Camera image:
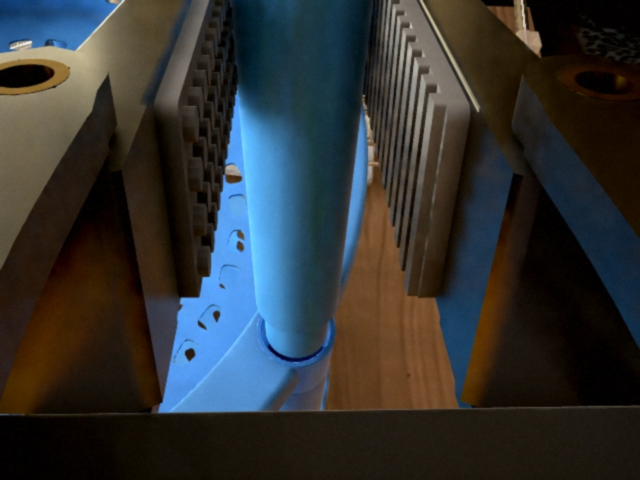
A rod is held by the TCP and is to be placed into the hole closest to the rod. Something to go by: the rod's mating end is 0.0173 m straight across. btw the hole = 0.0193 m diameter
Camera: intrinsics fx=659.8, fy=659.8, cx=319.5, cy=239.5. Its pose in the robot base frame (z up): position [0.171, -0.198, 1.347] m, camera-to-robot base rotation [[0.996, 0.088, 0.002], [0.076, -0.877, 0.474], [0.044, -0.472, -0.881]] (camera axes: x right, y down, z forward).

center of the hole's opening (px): (296, 328)
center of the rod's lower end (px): (296, 330)
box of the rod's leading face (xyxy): [266, 304, 327, 358]
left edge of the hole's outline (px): (261, 327)
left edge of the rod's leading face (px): (265, 330)
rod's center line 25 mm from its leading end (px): (297, 283)
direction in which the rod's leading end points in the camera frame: [-0.04, 0.58, 0.81]
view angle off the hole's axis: 20 deg
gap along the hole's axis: 3.1 mm
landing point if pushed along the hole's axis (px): (296, 334)
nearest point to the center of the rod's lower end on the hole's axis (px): (296, 324)
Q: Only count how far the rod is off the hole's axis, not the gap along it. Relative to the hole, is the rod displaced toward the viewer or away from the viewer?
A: Toward the viewer
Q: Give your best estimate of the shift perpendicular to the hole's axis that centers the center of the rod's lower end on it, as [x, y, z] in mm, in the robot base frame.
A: [-0.3, 1.8, 0.0]
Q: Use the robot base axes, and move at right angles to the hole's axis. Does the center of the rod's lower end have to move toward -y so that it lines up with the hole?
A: no
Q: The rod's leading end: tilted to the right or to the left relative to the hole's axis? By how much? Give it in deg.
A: 1 deg right
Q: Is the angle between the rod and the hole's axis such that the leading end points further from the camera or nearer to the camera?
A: nearer
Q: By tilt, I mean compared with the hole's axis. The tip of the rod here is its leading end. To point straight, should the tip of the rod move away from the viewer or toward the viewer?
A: away
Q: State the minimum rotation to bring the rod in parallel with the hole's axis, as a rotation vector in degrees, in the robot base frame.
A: [7, 1, 0]
